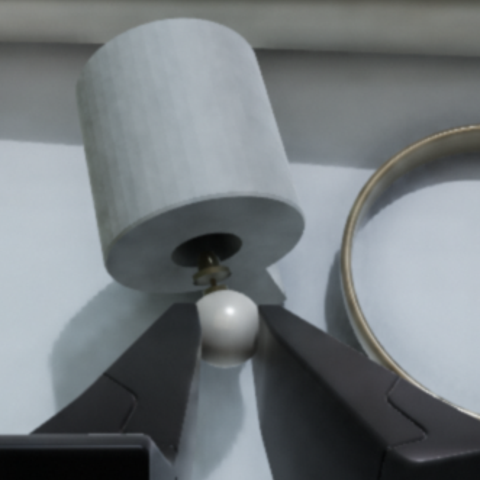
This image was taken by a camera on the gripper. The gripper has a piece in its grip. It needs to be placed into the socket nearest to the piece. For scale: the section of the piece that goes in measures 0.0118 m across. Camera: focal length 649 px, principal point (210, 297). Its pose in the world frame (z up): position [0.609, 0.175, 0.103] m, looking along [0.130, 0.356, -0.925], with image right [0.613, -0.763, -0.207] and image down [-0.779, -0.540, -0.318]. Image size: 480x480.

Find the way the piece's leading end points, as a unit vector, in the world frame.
[0.61, 0.78, 0.12]

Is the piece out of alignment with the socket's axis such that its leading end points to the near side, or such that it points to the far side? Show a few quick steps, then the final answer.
Leading end at (205, 251)
20 mm back along its center line: (234, 363)
If it were straight, that would be at (231, 360)
The difference has a component of 3.7 px to the far side
At about 1.6 px/mm, that's 3.7 / 1.6 = 2.3 mm
Its rear end leans asin(2.3 / 20) = 7° that way, so its leading end points to the near side
Final answer: near side

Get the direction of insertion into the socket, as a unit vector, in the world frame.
[0.62, 0.78, 0.00]
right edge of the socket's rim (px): (242, 242)
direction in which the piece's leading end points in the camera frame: [-0.24, -0.94, 0.25]
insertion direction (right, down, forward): [-0.21, -0.91, 0.36]
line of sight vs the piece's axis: 72 deg

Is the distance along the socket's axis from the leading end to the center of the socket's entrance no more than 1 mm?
yes
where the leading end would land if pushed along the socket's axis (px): (204, 250)
